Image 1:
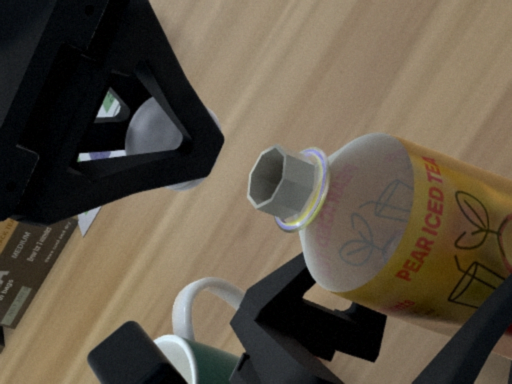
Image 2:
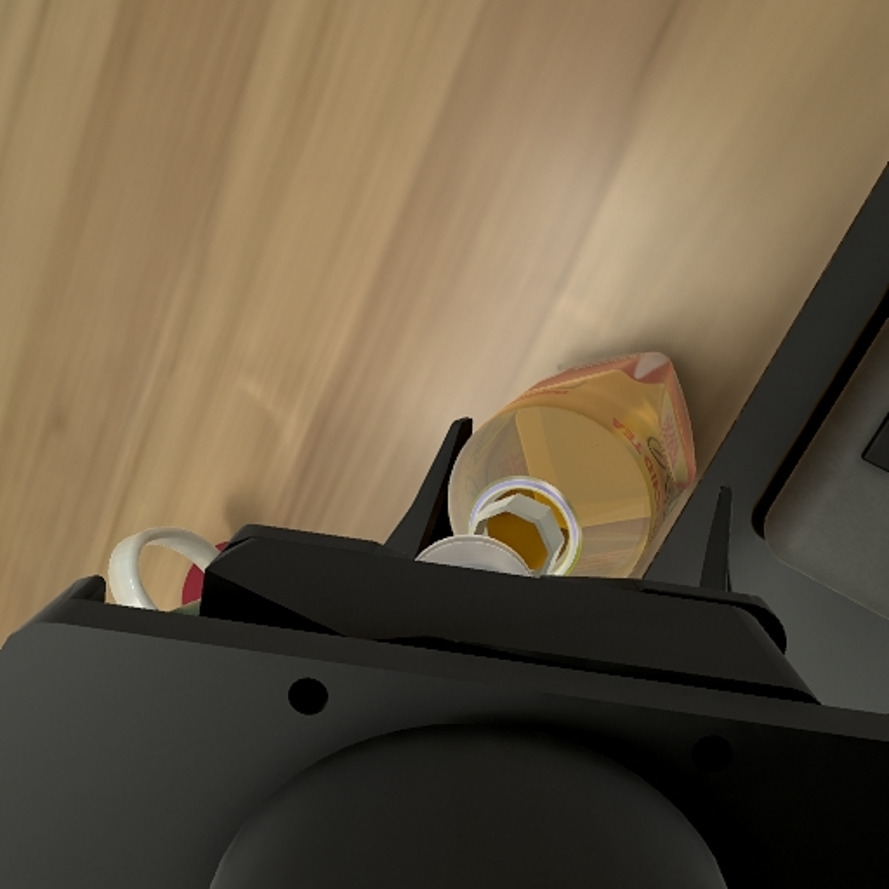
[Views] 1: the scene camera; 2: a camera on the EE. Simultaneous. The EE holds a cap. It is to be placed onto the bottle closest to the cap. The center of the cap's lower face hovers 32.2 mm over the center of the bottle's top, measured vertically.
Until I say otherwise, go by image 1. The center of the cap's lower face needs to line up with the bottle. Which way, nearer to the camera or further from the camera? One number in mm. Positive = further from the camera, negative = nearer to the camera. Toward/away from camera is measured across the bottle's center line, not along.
+0.3

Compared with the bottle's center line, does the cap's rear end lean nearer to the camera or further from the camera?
nearer

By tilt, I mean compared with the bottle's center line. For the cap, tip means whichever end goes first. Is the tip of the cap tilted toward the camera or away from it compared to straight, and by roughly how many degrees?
Away from the camera, 18°

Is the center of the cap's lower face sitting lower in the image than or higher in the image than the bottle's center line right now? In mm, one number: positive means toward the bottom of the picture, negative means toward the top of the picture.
+0.7
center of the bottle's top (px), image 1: (266, 176)
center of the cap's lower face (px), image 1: (187, 148)
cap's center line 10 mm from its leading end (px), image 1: (167, 139)
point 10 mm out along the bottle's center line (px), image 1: (242, 167)
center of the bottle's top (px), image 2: (507, 550)
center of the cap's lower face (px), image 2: (469, 598)
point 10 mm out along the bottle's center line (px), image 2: (496, 563)
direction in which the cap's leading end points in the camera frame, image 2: [0.03, -0.21, 0.98]
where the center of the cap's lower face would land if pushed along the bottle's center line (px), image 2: (508, 553)
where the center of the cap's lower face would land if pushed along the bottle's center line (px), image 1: (265, 178)

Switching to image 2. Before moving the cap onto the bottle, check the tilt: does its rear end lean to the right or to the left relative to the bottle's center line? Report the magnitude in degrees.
right, 18°
